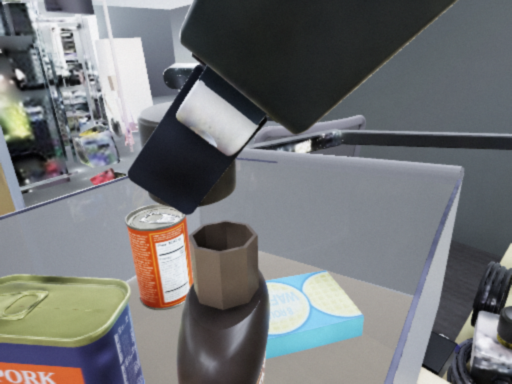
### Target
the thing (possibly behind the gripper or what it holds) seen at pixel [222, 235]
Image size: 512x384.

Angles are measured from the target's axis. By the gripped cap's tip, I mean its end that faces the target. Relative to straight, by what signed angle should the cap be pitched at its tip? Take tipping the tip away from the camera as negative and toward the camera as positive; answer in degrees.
+7°
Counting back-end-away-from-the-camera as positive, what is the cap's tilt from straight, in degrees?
-7 degrees
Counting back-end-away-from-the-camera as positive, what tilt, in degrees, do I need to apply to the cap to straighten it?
7 degrees
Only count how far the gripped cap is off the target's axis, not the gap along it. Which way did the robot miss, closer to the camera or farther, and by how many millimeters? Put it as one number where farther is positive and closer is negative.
+2 mm
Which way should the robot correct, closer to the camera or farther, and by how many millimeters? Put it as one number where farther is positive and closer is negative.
-2 mm
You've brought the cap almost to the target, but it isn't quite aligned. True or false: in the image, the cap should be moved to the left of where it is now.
False
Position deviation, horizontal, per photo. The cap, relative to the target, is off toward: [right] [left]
Left
